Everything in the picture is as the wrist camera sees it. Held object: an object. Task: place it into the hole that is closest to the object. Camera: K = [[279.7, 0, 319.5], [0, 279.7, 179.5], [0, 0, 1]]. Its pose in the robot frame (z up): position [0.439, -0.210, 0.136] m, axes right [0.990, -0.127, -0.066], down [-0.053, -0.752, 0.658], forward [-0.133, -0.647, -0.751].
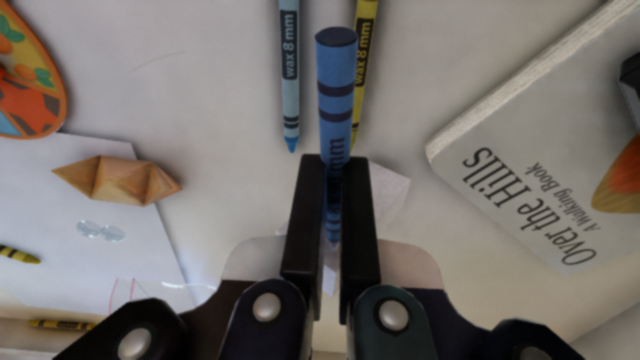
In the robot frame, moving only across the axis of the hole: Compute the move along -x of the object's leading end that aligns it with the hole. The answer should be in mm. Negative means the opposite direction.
2.2
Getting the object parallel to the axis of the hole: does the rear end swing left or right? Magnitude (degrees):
right, 3 degrees
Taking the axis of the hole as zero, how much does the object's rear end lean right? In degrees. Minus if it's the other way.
-3
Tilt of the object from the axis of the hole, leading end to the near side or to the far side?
far side
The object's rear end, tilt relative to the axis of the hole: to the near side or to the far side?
near side
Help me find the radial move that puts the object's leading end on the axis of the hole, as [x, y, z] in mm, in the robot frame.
[-2.2, 0.4, -0.4]
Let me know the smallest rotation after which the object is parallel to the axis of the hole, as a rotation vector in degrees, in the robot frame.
[-10, 2, -4]
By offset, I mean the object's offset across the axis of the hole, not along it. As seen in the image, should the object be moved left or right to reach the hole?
Left
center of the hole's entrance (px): [328, 243]
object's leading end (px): [333, 244]
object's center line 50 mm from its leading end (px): [334, 166]
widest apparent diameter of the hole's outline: 21 px
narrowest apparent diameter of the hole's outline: 18 px
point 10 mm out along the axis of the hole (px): [330, 228]
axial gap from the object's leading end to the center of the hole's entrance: 0.2 mm
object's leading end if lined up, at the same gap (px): [328, 243]
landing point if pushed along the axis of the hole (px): [333, 245]
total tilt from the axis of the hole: 11 degrees
